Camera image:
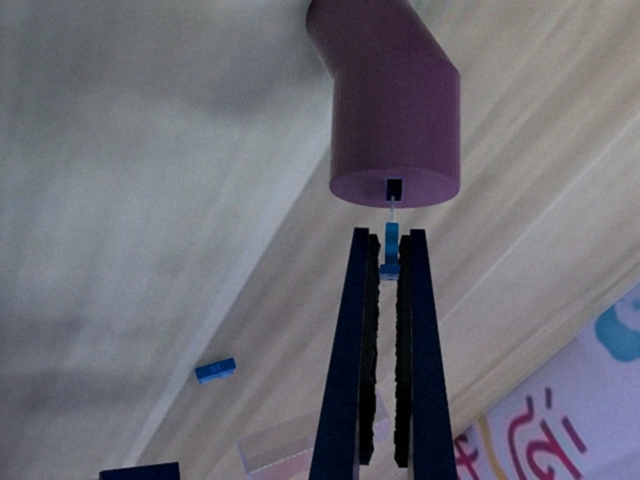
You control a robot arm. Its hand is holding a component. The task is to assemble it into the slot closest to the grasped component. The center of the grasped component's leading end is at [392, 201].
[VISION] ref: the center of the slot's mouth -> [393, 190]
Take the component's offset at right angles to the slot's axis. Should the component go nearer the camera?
No
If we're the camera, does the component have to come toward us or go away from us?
away from us
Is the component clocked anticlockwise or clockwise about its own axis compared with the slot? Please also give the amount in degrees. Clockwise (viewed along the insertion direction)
1° clockwise
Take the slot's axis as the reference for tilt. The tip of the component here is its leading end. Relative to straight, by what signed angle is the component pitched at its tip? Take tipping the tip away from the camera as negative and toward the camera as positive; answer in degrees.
+5°
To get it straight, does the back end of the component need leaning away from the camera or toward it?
Toward the camera
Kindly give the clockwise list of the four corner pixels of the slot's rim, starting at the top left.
[385, 178], [402, 179], [401, 201], [386, 200]
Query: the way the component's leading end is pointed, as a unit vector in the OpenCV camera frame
[0.04, -0.99, 0.14]
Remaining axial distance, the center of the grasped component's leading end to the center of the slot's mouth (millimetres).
4.4 mm
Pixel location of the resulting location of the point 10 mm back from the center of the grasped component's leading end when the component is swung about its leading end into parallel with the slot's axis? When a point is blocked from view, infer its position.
[391, 240]
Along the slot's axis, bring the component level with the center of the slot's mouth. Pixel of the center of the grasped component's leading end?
[392, 184]
